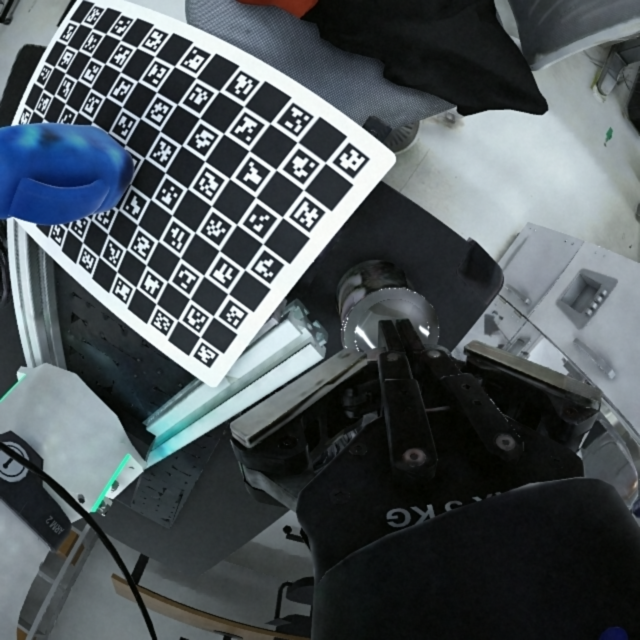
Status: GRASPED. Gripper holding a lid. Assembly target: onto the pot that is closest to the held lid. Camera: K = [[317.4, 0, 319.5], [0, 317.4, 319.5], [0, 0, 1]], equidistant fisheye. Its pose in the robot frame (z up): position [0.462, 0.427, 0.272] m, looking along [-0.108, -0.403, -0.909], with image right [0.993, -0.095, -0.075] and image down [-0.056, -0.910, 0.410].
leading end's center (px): [392, 334]
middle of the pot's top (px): [385, 335]
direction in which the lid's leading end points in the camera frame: [0.08, -0.34, 0.94]
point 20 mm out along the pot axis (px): [389, 351]
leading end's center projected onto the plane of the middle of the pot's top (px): [389, 324]
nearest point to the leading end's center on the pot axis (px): [387, 345]
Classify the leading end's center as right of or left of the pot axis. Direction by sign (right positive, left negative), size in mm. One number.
4
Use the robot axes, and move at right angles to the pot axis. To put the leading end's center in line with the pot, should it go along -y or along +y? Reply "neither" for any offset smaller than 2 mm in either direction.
-y
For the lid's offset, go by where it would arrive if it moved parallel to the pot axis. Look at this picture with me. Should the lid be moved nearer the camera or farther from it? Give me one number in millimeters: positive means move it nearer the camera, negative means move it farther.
-7 mm
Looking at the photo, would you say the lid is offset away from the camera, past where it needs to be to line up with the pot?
No
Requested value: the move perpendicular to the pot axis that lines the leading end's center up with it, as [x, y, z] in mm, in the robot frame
[-2.4, -7.3, 0.0]
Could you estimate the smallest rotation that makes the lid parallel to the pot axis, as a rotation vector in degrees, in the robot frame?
[5, 0, 0]
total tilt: 5°
